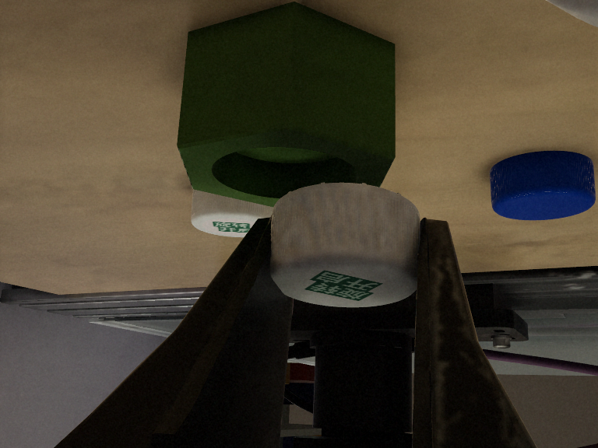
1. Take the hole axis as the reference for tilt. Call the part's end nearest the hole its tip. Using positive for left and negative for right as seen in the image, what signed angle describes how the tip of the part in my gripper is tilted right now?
-1.5°
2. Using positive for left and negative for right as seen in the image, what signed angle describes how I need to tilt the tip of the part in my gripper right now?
1.5°
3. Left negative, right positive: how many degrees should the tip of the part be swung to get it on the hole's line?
-1.5°
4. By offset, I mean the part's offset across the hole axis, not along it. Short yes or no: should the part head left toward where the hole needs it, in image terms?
Yes
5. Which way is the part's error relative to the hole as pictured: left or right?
Right
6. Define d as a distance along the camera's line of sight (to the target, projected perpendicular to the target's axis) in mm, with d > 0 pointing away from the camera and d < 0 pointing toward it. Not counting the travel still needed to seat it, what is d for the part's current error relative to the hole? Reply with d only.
-3.3
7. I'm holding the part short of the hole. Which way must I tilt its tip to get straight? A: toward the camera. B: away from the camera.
A
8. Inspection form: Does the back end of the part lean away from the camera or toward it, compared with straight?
The back end leans 8.7° toward the camera.
